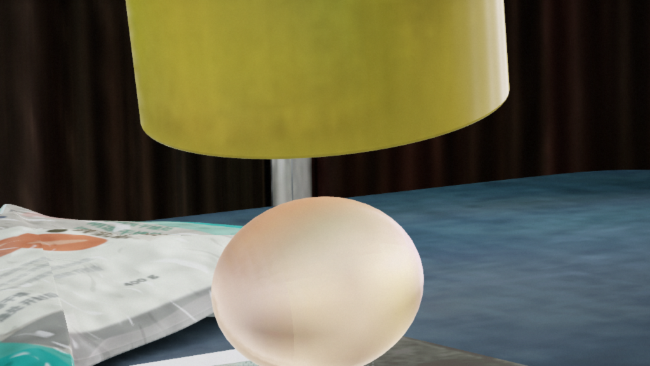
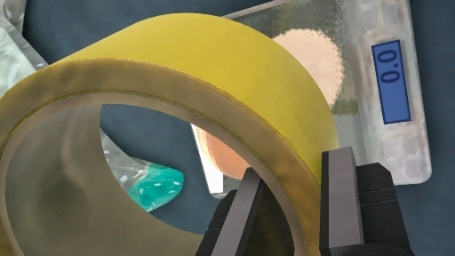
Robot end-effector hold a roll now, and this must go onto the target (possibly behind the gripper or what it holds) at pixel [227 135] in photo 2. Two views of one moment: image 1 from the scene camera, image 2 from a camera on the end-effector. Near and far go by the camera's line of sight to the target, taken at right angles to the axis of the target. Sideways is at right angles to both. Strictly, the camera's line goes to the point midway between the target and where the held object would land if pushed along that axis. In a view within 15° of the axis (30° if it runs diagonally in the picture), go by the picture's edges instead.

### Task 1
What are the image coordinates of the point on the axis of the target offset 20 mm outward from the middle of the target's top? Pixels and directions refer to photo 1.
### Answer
(316, 127)
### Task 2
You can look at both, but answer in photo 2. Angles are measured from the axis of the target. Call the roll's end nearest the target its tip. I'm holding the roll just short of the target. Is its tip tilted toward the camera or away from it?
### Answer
Away from the camera.
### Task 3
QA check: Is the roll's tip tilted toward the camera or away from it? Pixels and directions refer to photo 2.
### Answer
The tip is tilted 2° away from the camera.
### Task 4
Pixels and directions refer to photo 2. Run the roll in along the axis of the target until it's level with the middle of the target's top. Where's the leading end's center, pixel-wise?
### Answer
(225, 129)
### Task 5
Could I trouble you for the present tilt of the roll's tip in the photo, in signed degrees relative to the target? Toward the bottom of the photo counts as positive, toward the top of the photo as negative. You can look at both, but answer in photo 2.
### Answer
-11°
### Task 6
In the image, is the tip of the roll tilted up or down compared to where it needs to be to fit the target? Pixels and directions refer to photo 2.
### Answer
up
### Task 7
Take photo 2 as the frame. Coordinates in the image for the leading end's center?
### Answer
(198, 150)
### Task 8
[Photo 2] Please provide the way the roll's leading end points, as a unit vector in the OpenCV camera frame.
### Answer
[0.23, -0.43, 0.87]
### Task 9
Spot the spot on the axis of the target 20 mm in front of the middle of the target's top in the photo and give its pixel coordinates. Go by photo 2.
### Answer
(207, 152)
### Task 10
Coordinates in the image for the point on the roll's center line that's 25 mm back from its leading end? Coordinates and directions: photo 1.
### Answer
(316, 15)
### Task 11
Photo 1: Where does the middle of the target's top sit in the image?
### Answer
(319, 199)
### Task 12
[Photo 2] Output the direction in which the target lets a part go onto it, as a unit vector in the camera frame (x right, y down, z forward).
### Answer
[0.39, -0.31, 0.87]
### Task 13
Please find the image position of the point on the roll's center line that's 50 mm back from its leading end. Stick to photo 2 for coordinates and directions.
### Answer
(144, 239)
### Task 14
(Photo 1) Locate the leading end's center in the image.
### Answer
(324, 103)
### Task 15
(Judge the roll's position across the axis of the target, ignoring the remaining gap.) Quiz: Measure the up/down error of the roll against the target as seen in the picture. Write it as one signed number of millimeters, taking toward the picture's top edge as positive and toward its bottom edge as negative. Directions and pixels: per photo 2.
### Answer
+2.6 mm
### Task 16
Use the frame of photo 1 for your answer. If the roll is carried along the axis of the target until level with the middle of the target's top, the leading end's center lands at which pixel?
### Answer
(328, 198)
